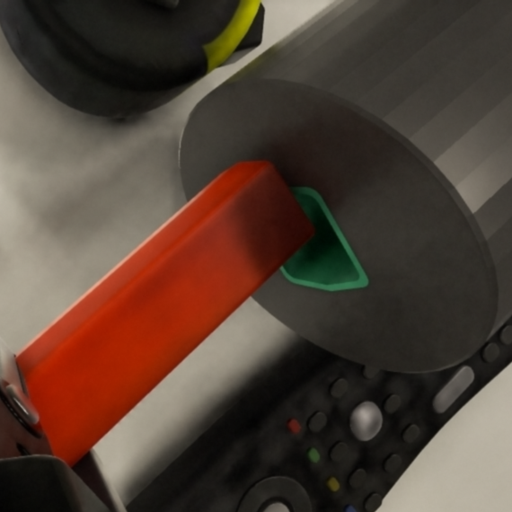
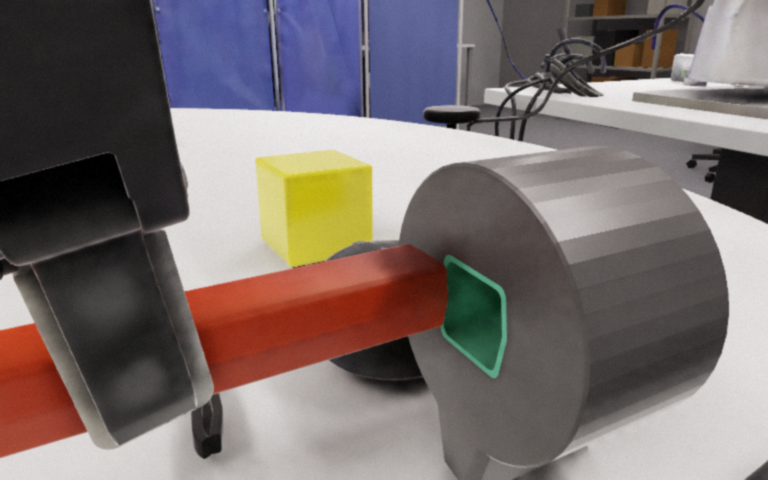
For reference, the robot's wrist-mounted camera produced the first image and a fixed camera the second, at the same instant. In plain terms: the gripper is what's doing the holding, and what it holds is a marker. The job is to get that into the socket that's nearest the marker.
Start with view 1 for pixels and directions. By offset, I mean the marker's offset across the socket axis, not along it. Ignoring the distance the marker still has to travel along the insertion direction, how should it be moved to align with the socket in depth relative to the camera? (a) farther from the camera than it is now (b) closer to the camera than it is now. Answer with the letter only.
a
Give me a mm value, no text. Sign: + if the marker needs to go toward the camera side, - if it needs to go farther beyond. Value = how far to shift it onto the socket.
-8
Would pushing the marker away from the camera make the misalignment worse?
No
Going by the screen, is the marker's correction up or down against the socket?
The correction is down on the screen.
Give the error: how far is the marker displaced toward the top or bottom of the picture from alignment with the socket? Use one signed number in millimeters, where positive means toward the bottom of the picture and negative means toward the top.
-11 mm
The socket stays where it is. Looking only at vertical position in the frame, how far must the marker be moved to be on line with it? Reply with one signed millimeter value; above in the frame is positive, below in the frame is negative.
-11 mm
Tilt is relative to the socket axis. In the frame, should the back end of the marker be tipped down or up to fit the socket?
up
